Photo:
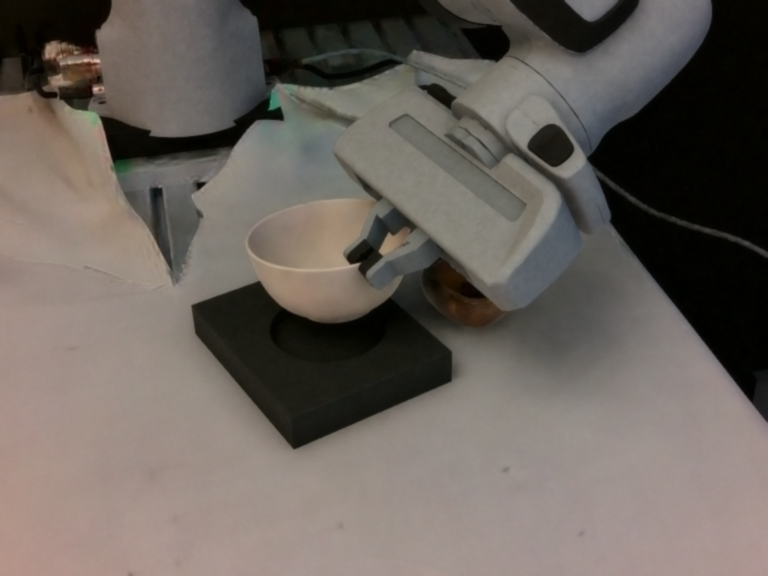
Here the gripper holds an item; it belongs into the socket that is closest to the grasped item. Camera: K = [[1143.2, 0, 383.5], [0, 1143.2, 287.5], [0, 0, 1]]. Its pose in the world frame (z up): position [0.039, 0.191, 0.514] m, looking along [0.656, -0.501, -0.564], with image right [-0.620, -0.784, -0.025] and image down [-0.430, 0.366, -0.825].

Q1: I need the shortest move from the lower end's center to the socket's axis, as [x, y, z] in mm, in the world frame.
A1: [-4.5, 12.6, 0.0]
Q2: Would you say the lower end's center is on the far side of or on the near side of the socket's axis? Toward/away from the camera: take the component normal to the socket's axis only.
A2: Far side
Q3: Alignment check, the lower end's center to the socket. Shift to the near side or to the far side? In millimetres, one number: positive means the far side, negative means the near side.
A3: -10.8
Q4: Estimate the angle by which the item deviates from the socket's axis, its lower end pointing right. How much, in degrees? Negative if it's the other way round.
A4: 3
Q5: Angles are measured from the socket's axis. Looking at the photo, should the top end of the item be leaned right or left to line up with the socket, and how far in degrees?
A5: Right, 3°
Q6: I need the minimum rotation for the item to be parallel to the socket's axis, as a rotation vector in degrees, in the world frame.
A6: [-2, -8, 0]
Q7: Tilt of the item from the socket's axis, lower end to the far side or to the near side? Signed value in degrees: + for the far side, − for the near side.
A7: -7
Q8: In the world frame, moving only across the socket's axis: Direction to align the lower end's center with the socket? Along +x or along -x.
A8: -x
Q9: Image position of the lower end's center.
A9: [337, 305]
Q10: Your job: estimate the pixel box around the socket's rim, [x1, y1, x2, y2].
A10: [270, 293, 386, 362]
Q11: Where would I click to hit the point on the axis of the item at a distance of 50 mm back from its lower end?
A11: [330, 242]
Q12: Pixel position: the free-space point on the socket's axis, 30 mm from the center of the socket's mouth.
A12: [326, 292]
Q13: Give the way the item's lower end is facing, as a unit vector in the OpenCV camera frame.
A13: [0.08, 0.88, 0.46]
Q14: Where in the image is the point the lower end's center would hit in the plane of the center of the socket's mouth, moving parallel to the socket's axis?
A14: [338, 317]
